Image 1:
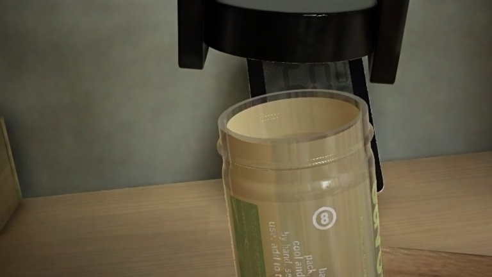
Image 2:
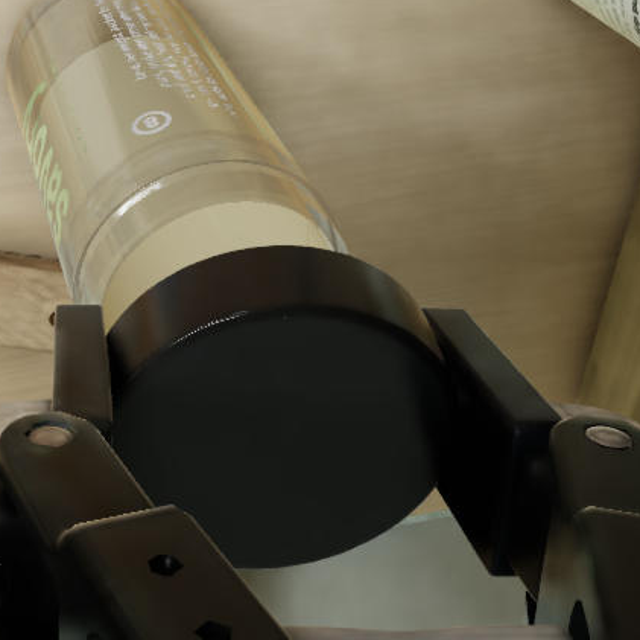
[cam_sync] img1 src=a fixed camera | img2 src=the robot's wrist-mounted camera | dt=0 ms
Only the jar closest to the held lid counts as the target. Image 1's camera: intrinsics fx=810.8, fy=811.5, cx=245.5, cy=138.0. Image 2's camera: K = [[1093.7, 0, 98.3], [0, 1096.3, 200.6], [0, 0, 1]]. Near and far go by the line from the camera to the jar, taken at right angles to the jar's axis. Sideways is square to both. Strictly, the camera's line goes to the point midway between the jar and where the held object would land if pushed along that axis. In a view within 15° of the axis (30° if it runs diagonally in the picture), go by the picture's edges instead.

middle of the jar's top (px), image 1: [292, 113]
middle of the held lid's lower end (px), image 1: [289, 40]
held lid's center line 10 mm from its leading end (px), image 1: [291, 5]
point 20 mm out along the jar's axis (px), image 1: [285, 48]
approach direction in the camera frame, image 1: [0.12, 0.93, 0.35]
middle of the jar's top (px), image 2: [222, 308]
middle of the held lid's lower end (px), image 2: [261, 385]
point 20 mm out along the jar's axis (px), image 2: [261, 388]
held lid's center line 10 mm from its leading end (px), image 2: [274, 435]
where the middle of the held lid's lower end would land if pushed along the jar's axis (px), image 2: [215, 291]
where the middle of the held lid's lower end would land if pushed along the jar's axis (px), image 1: [297, 116]
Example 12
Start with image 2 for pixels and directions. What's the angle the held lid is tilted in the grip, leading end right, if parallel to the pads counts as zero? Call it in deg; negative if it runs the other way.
-1
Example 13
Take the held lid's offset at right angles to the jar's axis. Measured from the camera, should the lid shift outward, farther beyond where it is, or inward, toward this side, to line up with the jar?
Outward
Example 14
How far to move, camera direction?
4 mm away from the camera.
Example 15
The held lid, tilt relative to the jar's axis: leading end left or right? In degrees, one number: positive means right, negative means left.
8
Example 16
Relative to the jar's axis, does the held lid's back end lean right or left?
left
